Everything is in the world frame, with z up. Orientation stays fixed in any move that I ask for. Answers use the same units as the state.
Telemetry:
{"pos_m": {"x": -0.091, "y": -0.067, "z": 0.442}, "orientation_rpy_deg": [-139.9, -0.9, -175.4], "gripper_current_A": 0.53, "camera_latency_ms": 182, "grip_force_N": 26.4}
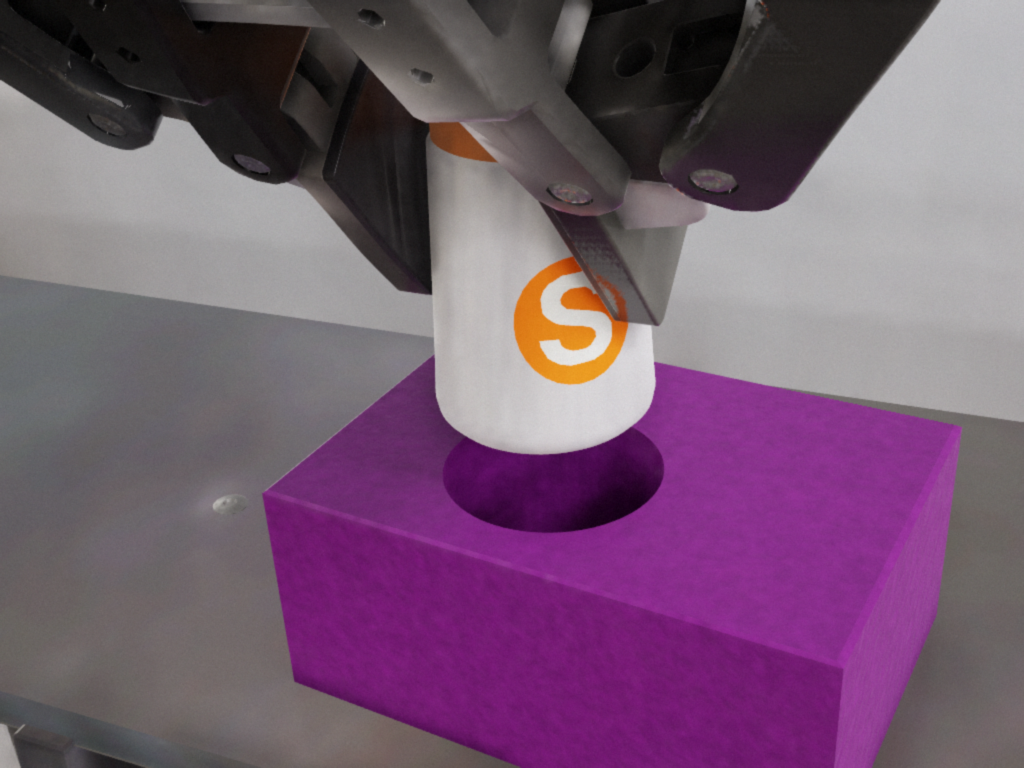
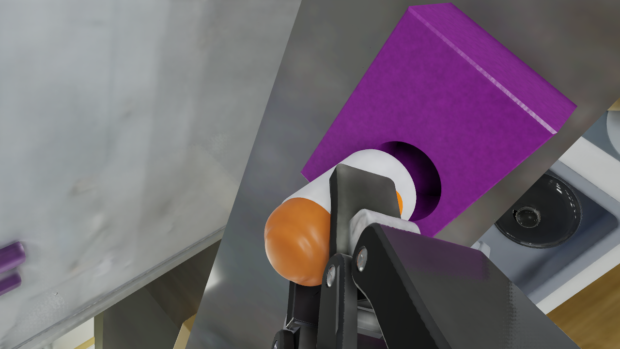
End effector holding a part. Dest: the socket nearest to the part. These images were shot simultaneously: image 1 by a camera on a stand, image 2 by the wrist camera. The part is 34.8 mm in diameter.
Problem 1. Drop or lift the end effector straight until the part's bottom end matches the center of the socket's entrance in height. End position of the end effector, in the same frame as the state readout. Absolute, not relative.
{"x": -0.091, "y": -0.067, "z": 0.433}
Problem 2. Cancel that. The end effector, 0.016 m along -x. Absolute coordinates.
{"x": -0.107, "y": -0.067, "z": 0.442}
